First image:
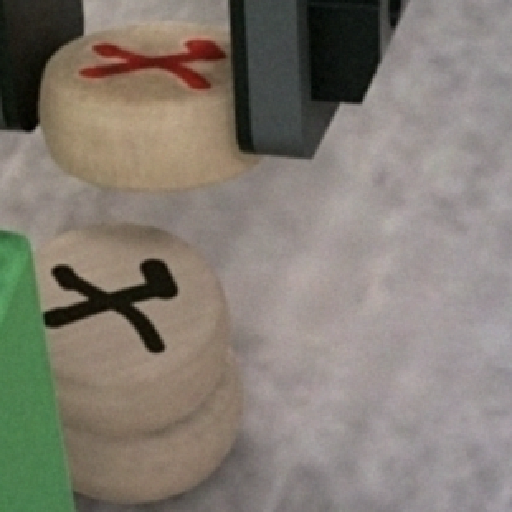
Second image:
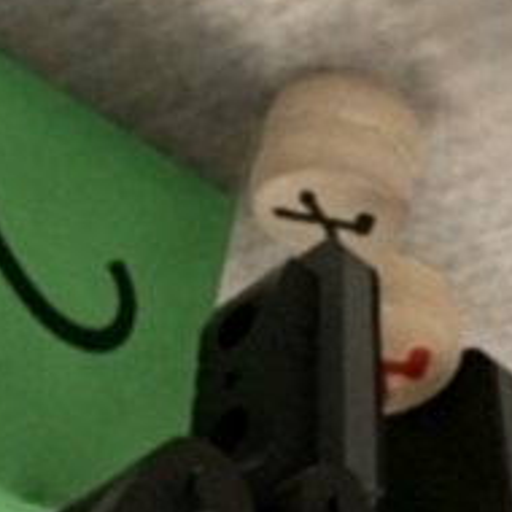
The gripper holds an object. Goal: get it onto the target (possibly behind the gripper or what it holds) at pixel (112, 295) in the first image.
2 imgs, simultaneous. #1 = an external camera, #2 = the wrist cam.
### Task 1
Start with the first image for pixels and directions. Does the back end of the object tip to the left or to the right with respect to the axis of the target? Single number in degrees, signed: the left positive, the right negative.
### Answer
-2
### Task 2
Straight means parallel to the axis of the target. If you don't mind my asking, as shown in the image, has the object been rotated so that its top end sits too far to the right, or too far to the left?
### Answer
Its top end sits 2° too far to the right.
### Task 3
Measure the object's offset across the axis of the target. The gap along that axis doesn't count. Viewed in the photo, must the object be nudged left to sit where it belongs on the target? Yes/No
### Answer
Yes
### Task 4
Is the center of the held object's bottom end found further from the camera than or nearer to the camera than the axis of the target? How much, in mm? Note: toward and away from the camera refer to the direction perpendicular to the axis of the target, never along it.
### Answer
further, 5.3 mm
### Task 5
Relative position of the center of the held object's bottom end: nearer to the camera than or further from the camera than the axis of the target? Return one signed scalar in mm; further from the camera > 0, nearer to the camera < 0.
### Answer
5.3
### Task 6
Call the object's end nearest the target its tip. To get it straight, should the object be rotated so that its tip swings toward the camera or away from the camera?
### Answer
Away from the camera
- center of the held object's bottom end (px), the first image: (160, 149)
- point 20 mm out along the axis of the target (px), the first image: (100, 163)
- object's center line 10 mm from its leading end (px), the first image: (156, 60)
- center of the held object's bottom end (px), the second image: (370, 311)
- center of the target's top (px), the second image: (327, 219)
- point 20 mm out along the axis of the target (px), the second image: (311, 336)
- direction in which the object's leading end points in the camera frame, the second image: [-0.07, -0.71, 0.70]
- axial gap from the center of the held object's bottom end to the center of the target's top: 16.1 mm
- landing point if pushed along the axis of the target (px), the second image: (381, 217)
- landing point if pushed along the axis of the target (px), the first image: (168, 255)
